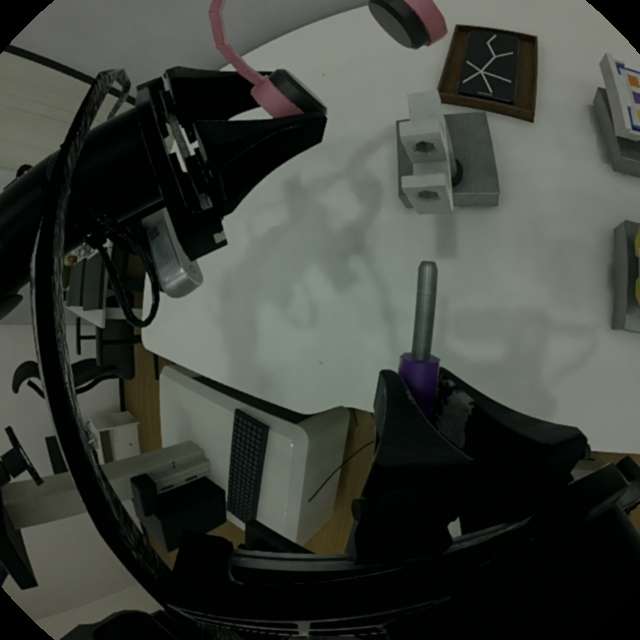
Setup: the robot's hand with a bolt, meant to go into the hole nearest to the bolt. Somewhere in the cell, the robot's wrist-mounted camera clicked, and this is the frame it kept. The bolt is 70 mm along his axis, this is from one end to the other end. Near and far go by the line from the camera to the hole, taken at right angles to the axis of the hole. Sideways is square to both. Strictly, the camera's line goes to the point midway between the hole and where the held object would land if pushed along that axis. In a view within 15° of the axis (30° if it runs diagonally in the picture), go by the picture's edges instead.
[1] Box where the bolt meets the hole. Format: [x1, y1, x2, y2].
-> [300, 130, 550, 380]
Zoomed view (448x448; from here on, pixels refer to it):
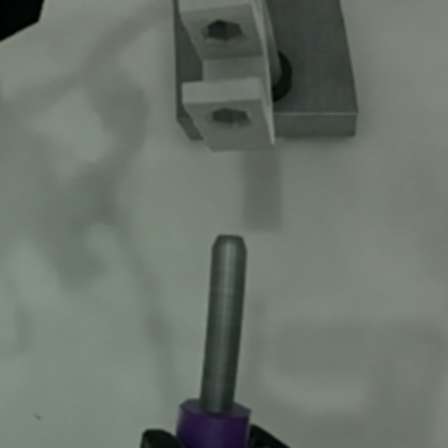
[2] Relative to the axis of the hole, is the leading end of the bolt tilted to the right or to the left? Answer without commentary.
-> Right
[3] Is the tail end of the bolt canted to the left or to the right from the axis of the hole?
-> Left
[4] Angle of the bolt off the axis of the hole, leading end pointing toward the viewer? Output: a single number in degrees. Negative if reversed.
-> +8
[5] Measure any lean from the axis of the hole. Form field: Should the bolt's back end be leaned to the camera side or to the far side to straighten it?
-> The back end should be leaned 8° to the camera side.
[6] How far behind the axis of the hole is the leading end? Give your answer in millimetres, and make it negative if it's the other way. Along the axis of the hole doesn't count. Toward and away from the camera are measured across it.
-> -5.5
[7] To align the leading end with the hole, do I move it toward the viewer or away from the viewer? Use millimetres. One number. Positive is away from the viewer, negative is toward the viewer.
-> +5.5
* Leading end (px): [230, 235]
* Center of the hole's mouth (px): [228, 119]
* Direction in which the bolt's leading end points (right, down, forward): [0.04, -0.99, -0.16]
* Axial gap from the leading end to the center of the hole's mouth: 29.9 mm
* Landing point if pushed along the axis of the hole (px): [228, 109]
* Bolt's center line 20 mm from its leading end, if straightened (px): [226, 328]
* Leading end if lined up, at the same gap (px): [229, 240]
